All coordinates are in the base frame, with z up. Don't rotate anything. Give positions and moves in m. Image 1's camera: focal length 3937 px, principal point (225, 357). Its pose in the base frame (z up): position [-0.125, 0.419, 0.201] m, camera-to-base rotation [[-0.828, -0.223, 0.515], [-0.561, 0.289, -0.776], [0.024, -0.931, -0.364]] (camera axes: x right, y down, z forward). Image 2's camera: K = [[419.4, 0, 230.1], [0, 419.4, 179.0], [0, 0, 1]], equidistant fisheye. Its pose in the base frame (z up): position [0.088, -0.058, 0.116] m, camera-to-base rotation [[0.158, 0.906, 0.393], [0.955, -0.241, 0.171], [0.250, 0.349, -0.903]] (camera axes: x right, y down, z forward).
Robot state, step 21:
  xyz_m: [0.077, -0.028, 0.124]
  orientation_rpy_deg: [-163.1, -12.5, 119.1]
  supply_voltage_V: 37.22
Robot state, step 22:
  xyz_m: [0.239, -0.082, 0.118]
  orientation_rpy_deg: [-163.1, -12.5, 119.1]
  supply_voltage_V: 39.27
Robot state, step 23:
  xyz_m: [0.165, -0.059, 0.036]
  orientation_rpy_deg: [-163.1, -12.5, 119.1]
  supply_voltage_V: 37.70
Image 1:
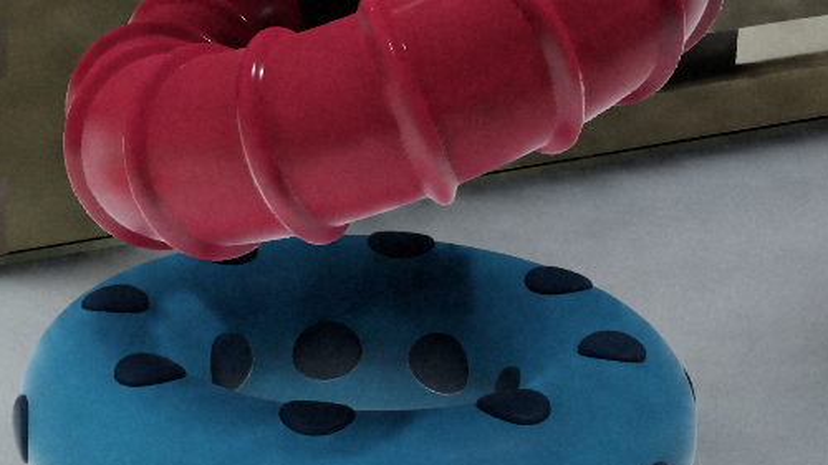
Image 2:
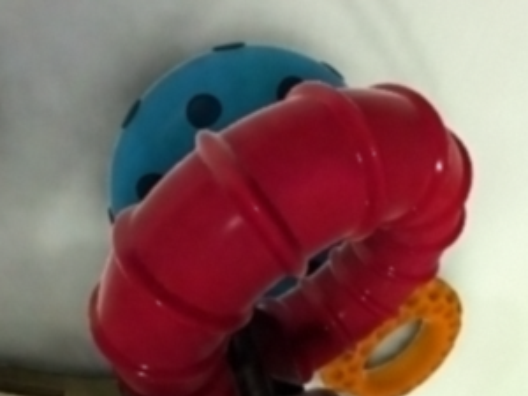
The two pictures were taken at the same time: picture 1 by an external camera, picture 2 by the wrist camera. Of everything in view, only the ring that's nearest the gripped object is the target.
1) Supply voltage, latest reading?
37.70 V

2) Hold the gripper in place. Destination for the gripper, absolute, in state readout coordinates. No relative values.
[0.165, -0.059, 0.036]

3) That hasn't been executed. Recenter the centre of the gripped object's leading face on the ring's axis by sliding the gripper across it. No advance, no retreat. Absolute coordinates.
[0.170, -0.052, 0.036]
